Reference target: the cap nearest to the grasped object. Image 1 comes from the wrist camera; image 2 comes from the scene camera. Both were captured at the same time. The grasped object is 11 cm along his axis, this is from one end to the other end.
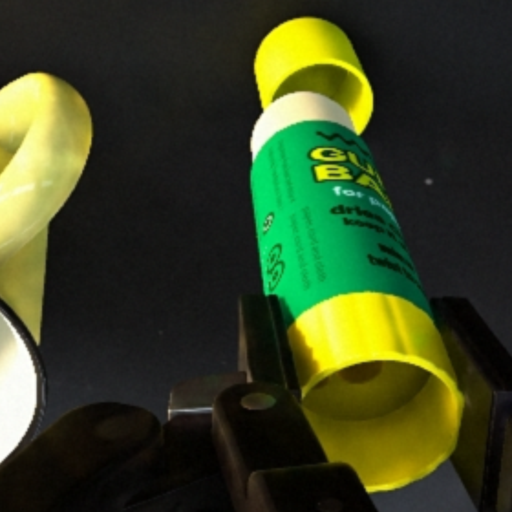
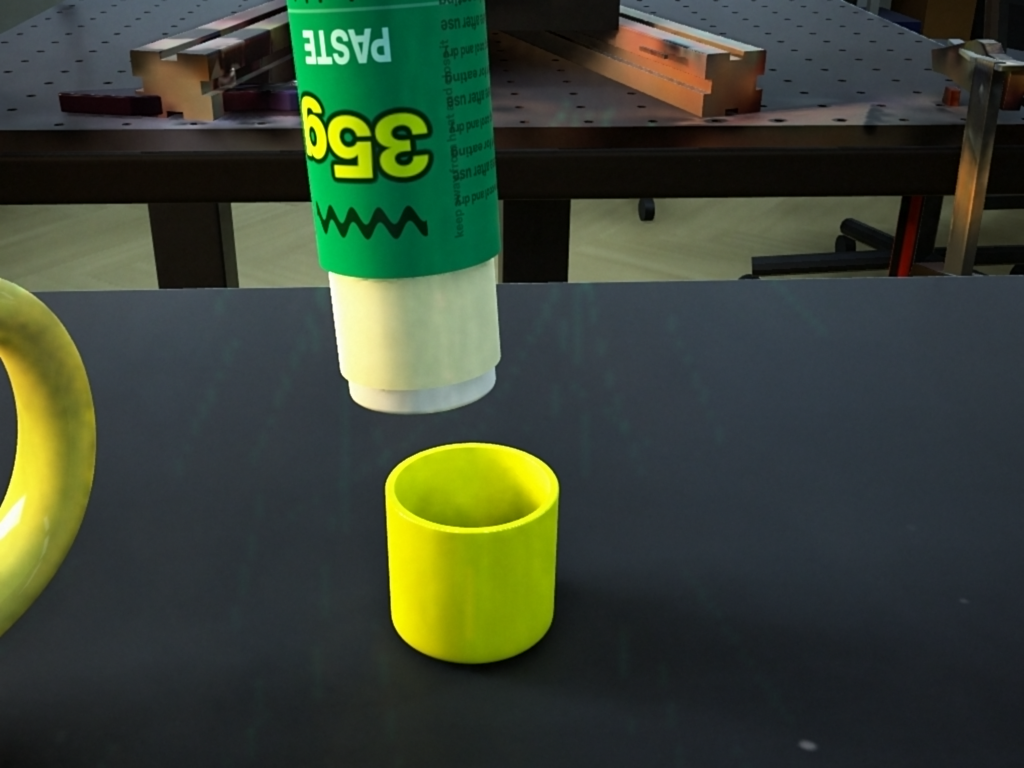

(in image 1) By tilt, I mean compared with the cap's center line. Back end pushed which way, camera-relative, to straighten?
Away from the camera.

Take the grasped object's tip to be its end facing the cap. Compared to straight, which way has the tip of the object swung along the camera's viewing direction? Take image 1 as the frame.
Away from the camera

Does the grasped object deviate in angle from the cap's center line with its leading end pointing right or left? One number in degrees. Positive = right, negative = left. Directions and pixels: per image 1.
0.7

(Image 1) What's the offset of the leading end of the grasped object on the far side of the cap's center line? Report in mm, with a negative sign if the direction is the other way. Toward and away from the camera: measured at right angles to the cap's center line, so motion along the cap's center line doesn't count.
-5.2

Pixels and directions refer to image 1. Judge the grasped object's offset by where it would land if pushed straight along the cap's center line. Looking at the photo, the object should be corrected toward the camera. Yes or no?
No
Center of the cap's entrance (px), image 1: (319, 108)
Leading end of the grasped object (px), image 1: (302, 134)
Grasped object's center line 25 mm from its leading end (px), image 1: (313, 179)
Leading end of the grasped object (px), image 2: (423, 388)
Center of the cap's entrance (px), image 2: (472, 485)
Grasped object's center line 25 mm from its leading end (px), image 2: (409, 245)
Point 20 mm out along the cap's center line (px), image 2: (471, 383)
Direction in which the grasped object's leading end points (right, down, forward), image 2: [0.06, 0.93, 0.36]
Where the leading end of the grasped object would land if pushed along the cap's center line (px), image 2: (425, 482)
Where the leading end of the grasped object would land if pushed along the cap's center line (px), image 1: (292, 100)

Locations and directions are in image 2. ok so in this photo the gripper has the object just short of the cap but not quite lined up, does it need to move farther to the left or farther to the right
farther to the right

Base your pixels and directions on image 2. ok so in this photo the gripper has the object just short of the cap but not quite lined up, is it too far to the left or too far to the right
too far to the left
